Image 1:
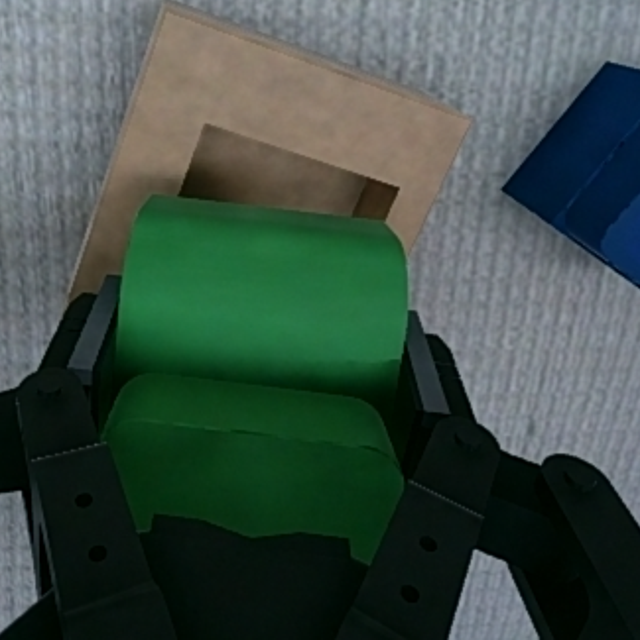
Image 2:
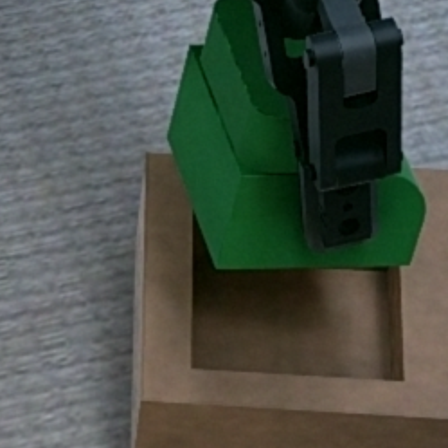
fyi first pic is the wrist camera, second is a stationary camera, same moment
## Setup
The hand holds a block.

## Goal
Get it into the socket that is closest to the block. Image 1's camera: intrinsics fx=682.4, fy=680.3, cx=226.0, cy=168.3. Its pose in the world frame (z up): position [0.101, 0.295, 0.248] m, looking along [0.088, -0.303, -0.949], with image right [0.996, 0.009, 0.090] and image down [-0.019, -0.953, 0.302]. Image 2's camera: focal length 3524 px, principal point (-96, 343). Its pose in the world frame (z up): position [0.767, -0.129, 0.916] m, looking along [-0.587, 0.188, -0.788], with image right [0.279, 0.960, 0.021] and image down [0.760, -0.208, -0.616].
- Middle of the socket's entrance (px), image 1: (267, 249)
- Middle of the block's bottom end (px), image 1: (253, 318)
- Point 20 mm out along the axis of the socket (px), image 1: (277, 277)
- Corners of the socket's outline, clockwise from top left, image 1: (204, 122), (400, 187), (321, 360), (136, 309)
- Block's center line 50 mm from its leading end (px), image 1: (254, 407)
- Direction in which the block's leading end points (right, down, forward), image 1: [0.04, -0.14, 0.99]
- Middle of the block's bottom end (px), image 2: (286, 200)
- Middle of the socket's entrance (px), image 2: (296, 291)
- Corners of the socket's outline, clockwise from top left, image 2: (192, 205), (398, 217), (404, 381), (191, 368)
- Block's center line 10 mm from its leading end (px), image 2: (293, 175)
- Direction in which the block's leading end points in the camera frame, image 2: [-0.14, 0.73, 0.66]
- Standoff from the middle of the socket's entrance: 36.0 mm
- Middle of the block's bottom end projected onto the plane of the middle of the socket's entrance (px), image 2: (274, 273)
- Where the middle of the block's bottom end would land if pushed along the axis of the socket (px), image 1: (239, 261)
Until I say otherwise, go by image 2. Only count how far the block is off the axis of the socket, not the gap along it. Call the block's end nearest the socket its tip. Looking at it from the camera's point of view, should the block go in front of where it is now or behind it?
front
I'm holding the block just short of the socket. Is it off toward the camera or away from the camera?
It's off away from the camera.
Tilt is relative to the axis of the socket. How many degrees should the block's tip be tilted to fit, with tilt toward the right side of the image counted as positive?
5.1°
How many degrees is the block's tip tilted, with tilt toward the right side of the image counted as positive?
-5.1°
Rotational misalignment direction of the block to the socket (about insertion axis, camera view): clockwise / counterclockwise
counterclockwise
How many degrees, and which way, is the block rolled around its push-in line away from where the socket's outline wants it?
13.5° counterclockwise.
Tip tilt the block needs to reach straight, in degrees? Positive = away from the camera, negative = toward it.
+10.9°
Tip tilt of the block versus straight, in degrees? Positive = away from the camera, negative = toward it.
-10.9°
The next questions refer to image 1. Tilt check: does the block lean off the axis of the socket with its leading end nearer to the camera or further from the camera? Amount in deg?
Further, 11.3 degrees
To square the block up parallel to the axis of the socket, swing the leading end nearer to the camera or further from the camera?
Nearer
